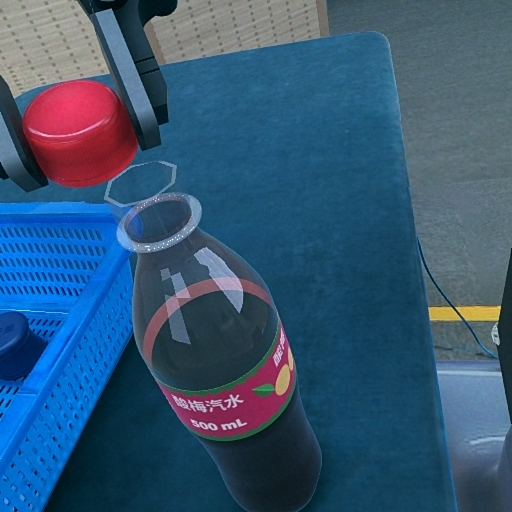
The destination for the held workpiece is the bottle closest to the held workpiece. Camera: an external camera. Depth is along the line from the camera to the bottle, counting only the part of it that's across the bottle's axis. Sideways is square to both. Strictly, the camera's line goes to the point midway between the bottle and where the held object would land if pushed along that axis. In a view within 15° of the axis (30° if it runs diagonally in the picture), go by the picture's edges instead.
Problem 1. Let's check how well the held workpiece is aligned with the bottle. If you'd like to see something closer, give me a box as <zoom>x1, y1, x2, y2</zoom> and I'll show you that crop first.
<zoom>0, 20, 260, 280</zoom>
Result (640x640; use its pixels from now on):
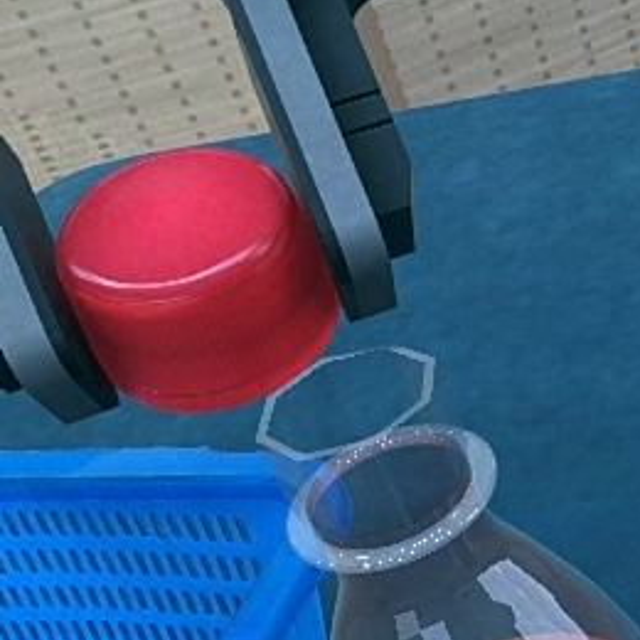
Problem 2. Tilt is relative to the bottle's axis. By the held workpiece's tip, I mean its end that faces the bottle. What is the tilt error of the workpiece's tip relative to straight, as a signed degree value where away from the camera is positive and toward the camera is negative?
+15°
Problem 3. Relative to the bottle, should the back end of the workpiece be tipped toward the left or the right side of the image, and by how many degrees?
Toward the left side, 2 degrees
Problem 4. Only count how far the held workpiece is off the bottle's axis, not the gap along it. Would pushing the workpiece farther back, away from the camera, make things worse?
Yes
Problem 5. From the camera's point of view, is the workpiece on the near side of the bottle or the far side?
The far side.
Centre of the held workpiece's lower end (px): [221, 323]
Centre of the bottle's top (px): [346, 398]
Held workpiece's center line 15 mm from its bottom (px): [178, 234]
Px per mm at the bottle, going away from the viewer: 3.8
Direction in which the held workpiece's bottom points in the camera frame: [0.07, 0.55, 0.83]
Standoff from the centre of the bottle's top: 12.7 mm
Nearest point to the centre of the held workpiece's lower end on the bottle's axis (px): [309, 319]
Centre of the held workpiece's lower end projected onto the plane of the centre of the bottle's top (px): [262, 400]
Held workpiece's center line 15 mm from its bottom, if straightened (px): [167, 220]
